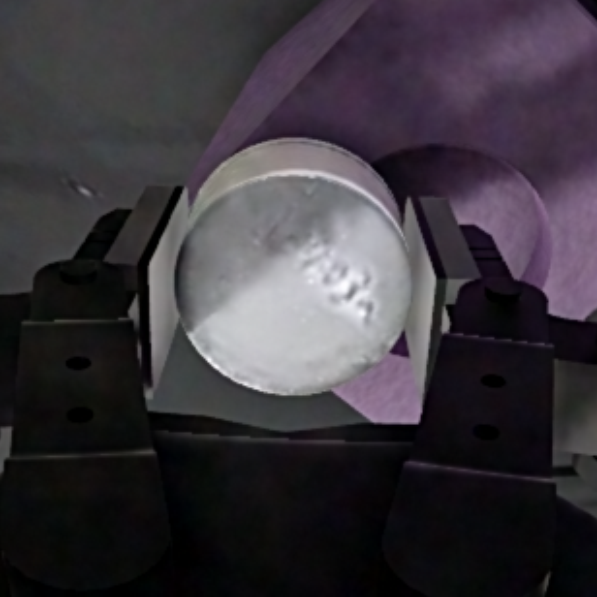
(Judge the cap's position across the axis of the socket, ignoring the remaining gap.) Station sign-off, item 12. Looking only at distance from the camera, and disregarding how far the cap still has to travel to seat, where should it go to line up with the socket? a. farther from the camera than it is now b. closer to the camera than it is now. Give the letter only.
a
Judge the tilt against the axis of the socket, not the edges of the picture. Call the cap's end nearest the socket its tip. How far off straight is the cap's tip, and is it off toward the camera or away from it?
3°, away from the camera
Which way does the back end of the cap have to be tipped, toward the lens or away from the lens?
Away from the lens
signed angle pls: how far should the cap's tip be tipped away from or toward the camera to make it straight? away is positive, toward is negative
-3°
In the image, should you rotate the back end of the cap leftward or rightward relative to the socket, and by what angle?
Leftward, 4°
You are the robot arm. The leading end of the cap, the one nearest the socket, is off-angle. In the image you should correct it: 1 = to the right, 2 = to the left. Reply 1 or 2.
1
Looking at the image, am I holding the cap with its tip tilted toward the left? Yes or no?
Yes
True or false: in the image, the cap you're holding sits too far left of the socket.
True
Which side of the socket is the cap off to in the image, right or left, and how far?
Left, 26.5 mm
